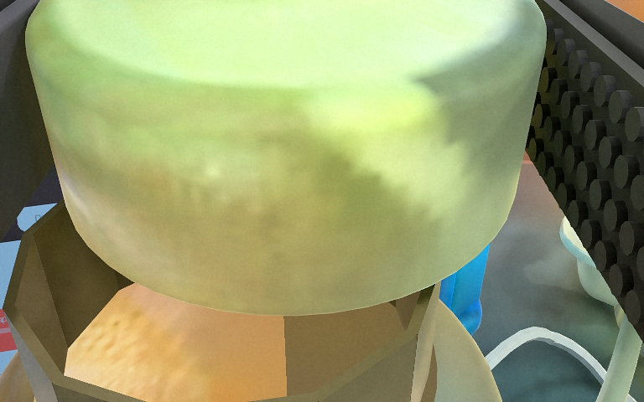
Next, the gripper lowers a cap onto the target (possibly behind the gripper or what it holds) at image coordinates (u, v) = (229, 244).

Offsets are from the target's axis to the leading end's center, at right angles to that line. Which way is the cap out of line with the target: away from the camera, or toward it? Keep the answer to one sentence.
It is out of line away from the camera.
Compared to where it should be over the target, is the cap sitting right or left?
right
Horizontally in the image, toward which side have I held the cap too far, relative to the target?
The right.
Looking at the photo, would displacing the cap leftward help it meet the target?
Yes
